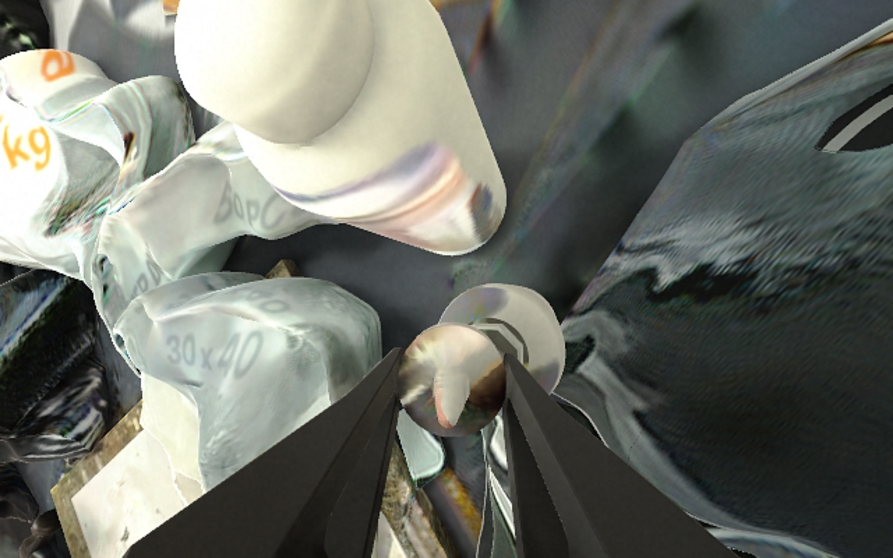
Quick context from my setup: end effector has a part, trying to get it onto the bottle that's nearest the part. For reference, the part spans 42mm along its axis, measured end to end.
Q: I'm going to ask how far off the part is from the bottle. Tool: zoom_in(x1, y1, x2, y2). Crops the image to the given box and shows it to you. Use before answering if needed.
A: zoom_in(340, 200, 620, 480)
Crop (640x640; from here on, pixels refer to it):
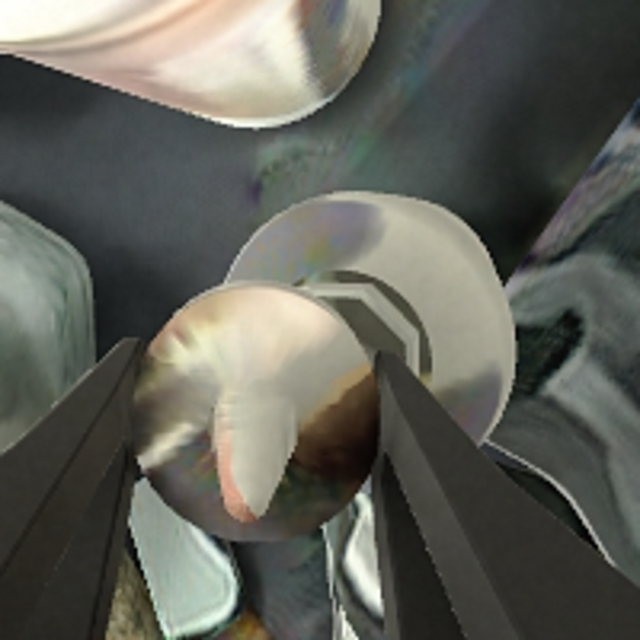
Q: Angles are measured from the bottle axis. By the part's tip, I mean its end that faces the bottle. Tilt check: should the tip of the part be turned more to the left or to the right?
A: right
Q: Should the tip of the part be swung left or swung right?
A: It should be swung right.
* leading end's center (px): [257, 391]
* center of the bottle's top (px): [331, 370]
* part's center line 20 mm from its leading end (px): [253, 432]
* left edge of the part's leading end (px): [145, 390]
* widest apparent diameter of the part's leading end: 227 px
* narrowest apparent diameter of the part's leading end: 222 px
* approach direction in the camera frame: [0.30, 0.03, 0.95]
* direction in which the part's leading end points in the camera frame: [0.05, 0.02, 1.00]
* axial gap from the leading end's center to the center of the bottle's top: 14.9 mm
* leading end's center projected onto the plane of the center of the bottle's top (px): [280, 370]
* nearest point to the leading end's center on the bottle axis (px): [314, 391]
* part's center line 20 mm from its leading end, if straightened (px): [215, 428]
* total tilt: 15°
